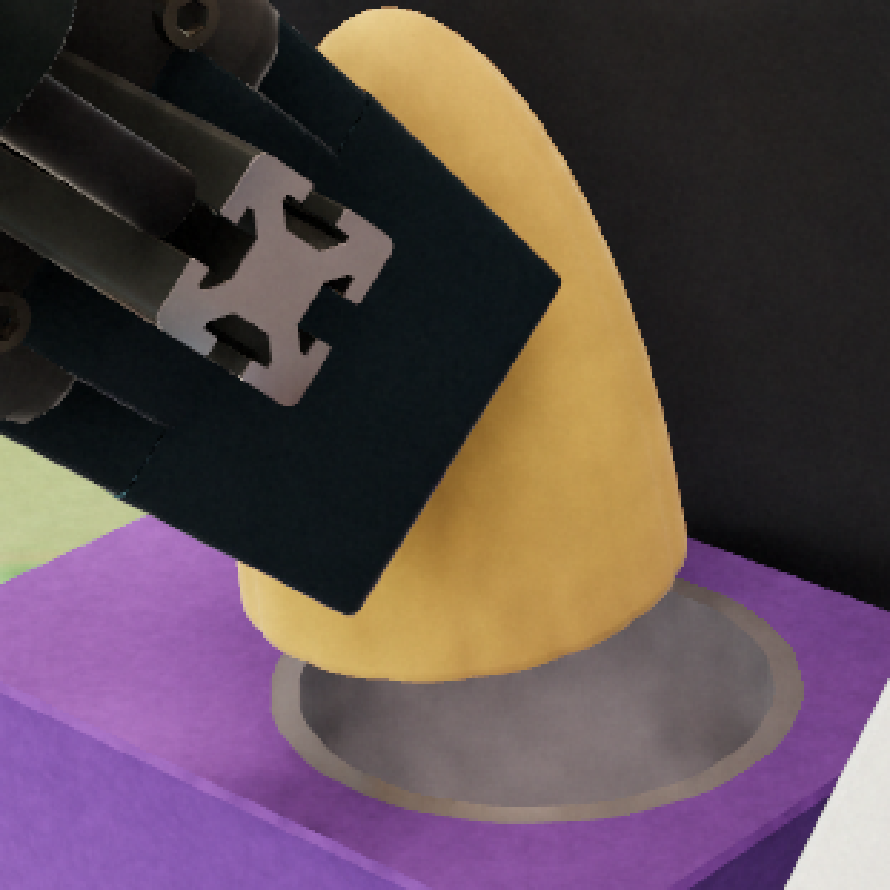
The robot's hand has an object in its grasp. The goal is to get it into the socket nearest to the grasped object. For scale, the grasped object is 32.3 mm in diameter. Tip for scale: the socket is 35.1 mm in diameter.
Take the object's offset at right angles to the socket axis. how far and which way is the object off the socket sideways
5.1 mm left
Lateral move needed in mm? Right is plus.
5.1 mm
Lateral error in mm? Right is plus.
-5.1 mm
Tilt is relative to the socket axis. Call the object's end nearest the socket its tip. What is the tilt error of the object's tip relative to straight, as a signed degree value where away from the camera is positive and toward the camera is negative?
+3°
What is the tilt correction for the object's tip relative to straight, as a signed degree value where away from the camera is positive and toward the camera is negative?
-3°
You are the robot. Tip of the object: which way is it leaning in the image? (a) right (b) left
a
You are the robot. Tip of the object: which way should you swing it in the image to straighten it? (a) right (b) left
b
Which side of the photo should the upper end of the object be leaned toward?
The right.
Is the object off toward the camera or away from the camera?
toward the camera
